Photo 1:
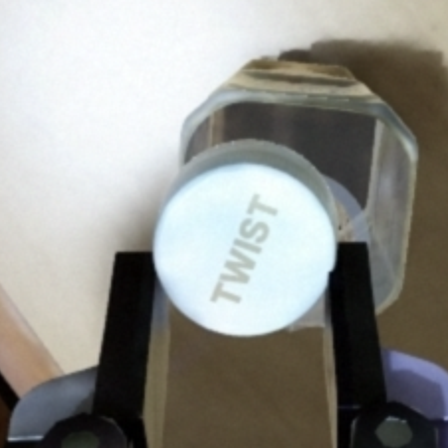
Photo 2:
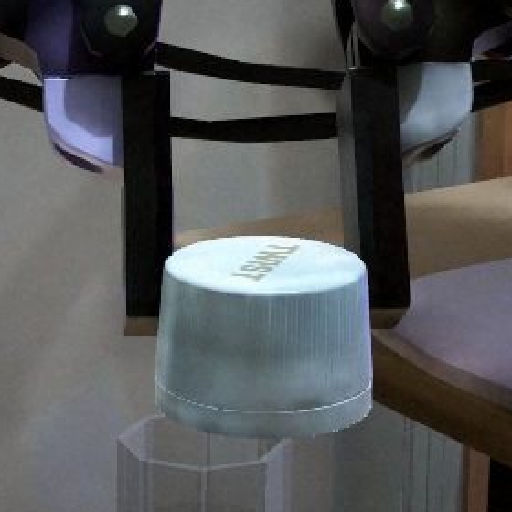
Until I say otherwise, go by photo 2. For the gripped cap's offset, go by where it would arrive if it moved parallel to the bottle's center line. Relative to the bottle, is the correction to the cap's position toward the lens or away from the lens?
Away from the lens

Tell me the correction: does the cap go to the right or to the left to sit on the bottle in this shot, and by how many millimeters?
To the left, 8.7 millimeters

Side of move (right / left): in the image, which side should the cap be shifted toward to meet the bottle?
Left

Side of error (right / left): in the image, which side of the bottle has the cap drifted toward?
Right
